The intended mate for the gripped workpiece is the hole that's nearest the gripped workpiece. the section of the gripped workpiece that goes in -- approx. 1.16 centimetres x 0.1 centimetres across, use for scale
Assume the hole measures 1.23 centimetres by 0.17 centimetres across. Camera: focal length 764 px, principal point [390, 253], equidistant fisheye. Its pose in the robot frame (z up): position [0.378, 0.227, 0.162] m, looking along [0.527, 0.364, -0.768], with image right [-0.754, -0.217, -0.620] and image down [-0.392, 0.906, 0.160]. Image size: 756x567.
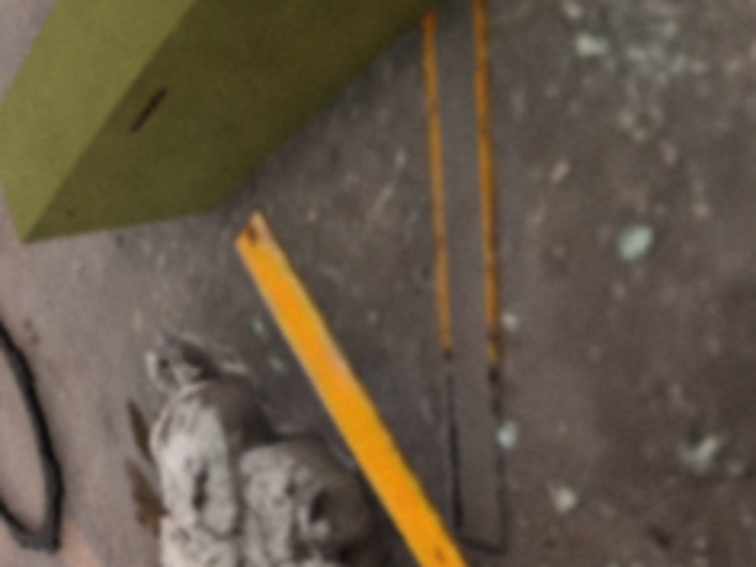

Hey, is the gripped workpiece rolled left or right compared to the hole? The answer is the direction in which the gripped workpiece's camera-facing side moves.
left

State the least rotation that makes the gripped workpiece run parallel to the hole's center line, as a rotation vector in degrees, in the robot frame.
[2, 3, -3]

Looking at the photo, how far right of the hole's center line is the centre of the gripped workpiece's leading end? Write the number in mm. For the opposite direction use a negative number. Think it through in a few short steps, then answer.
Leading end at [247, 226], hole at [147, 111]
Gap along the axis ≈ 25.2 mm
Pushed straight in, it lands at [189, 91]
Its miss has a component of 46.1 px right
Scale that way ≈ 6.09 px/mm
Offset = 46.1 / 6.09 = 7.6 mm
Answer: 7.6

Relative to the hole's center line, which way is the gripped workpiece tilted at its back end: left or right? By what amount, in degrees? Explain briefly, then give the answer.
Leading end at [247, 226]
50 mm back along its center line: [414, 513]
If it were straight, that would be at [389, 526]
The difference has a component of 28.6 px right
At about 6.78 px/mm, that's 28.6 / 6.78 = 4.2 mm
Its back end leans asin(4.2 / 50) = 5° that way, so its leading end points left
Answer: 5° right

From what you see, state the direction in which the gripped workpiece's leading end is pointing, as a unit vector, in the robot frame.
[0.80, -0.60, 0.06]

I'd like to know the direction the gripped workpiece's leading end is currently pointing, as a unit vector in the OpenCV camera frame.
[-0.51, -0.85, 0.16]
